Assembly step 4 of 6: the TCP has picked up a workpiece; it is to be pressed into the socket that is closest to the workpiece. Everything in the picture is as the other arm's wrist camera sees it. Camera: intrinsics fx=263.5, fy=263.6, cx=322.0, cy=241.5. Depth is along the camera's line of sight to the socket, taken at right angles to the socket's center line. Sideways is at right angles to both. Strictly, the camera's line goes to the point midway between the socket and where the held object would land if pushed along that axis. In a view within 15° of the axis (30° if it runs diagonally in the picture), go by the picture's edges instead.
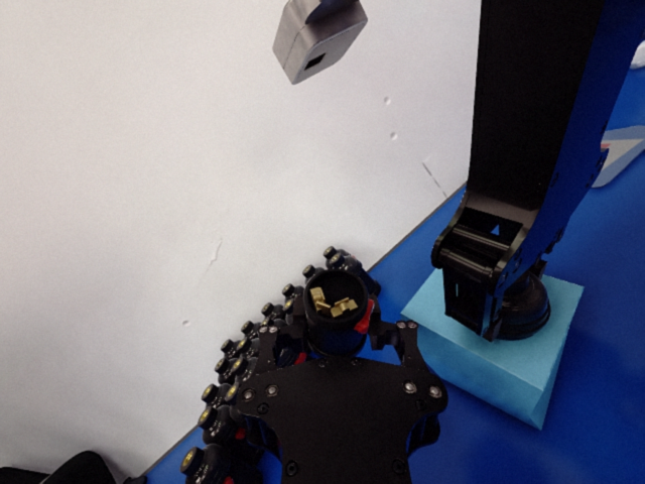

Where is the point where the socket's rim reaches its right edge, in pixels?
[544, 319]

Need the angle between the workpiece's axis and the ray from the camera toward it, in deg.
38

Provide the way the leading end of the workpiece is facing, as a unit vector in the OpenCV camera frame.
[0.34, 0.76, 0.56]

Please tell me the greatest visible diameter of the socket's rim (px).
89

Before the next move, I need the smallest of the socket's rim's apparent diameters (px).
57

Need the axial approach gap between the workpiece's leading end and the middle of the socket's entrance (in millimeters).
2

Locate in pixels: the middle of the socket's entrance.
[497, 307]

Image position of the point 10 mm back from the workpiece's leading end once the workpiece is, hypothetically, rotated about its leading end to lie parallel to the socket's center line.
[506, 295]

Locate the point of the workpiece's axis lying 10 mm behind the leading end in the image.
[504, 295]

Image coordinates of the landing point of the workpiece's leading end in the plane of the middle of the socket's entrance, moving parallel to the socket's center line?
[503, 307]

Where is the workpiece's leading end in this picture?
[504, 306]
